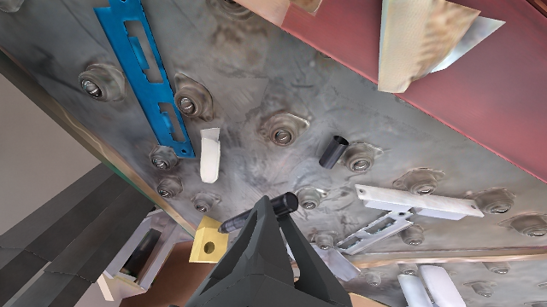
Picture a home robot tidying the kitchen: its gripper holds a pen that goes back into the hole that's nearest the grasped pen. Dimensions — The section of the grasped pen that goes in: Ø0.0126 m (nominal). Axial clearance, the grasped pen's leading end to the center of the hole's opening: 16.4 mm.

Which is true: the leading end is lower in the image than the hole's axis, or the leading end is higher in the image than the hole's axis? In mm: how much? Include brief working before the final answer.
Leading end at [218, 230], hole at [209, 247]
Gap along the axis ≈ 16.4 mm
Pushed straight in, it lands at [213, 232]
Its miss has a component of 13.1 px toward the top of the picture
Scale that way ≈ 0.84 px/mm
Offset = 13.1 / 0.84 = 15.6 mm
Final answer: higher, 15.6 mm
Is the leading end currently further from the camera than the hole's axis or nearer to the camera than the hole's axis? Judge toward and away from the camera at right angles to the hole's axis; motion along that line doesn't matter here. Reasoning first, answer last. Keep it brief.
Leading end at [218, 230], hole at [209, 247]
Gap along the axis ≈ 16.4 mm
Pushed straight in, it lands at [213, 232]
Its miss has a component of 6.7 px further from the camera
Scale that way ≈ 0.81 px/mm
Offset = 6.7 / 0.81 = 8.3 mm
Final answer: further
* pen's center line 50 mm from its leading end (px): [236, 223]
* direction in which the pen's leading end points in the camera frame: [-0.58, 0.45, 0.68]
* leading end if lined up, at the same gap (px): [214, 246]
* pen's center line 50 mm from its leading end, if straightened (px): [236, 223]
